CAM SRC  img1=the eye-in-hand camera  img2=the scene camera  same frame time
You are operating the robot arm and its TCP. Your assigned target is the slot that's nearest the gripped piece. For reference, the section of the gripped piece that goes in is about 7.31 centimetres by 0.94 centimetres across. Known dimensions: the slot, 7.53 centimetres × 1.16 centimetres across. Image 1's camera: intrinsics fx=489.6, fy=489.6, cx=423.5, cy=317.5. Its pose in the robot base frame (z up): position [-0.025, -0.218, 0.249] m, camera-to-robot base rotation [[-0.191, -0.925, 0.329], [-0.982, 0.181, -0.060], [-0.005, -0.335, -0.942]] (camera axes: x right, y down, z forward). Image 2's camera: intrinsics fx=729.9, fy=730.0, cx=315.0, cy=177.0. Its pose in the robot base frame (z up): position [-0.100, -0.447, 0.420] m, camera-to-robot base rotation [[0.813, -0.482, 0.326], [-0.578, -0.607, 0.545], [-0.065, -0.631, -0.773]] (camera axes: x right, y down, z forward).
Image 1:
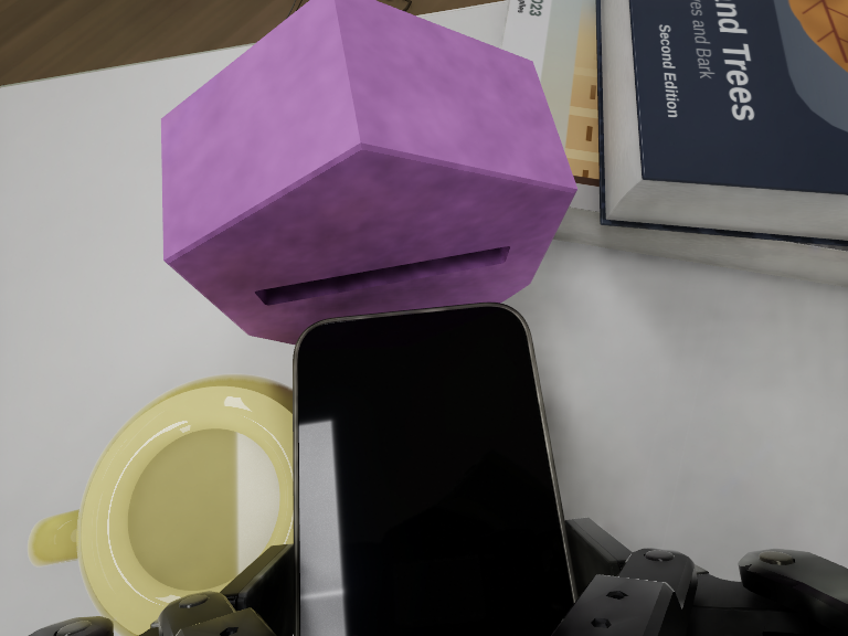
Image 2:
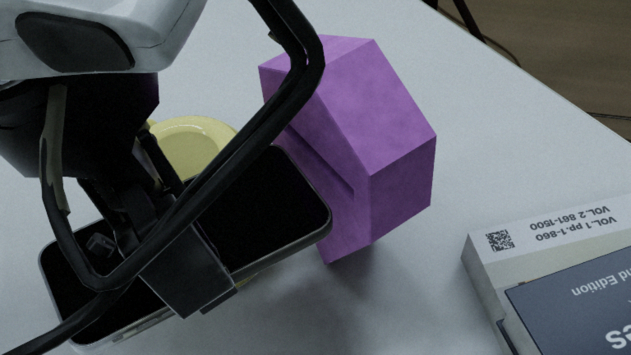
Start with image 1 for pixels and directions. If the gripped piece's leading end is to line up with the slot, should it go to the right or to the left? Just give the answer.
Left

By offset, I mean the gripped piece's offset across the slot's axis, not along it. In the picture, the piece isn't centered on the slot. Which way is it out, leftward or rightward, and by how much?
Rightward, 5.0 mm

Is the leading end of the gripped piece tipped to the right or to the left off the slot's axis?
Right

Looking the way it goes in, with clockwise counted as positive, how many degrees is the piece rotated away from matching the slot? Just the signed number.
-2

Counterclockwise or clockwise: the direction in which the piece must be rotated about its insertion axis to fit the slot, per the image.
clockwise

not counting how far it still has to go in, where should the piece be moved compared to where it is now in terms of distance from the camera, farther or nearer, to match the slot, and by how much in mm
nearer, 13.0 mm

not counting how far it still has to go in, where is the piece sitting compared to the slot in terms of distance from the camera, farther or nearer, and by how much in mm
farther, 13.0 mm

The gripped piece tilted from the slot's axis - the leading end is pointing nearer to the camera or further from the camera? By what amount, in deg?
0°

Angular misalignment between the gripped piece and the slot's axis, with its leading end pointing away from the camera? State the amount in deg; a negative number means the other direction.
0
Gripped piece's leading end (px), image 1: (409, 313)
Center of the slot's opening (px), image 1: (385, 276)
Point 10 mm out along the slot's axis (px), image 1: (391, 307)
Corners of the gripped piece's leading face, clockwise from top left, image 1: (312, 318), (504, 299), (501, 309), (319, 328)
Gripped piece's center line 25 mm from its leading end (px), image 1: (416, 391)
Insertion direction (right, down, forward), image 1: [-0.19, -0.92, 0.33]
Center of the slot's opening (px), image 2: (312, 154)
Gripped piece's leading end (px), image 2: (307, 181)
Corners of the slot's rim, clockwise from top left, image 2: (274, 109), (353, 189), (354, 203), (276, 123)
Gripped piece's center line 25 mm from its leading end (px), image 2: (268, 200)
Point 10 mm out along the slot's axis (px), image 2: (298, 162)
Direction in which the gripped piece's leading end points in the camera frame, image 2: [0.87, -0.42, 0.28]
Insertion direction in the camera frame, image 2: [0.81, -0.48, 0.33]
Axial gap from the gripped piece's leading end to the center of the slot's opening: 8.4 mm
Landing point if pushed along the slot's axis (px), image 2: (319, 174)
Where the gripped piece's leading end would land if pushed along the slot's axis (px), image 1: (404, 290)

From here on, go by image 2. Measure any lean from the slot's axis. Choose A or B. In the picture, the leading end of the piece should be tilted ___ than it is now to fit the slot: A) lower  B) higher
B

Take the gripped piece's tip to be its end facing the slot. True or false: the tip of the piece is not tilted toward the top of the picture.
True

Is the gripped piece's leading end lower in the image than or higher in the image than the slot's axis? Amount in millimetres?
11.8 mm lower

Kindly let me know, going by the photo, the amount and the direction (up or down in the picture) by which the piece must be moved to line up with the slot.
Up, 11.8 mm
